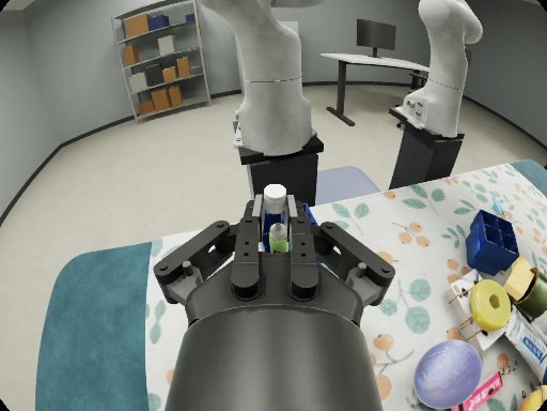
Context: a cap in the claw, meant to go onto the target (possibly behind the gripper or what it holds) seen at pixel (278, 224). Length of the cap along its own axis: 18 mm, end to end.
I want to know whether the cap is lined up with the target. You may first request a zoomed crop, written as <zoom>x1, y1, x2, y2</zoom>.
<zoom>200, 160, 310, 270</zoom>
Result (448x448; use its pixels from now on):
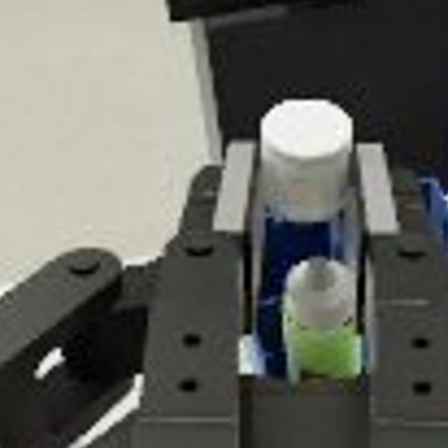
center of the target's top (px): (318, 263)
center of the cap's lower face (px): (305, 193)
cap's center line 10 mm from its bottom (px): (306, 157)
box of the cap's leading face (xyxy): [262, 164, 348, 223]
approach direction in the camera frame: [0.06, 0.74, 0.67]
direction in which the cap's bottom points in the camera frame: [-0.01, 0.73, 0.69]
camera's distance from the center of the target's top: 20.3 cm
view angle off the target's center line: 43 degrees
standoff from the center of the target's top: 16.0 mm
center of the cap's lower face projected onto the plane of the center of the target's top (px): (309, 247)
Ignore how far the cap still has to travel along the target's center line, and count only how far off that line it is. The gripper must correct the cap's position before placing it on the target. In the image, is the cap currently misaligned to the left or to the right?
To the left
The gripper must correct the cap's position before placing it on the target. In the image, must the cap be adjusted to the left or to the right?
To the right
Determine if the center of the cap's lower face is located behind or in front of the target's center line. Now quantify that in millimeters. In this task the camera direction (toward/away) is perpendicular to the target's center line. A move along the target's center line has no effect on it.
5.0 mm behind
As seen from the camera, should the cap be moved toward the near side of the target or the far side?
near
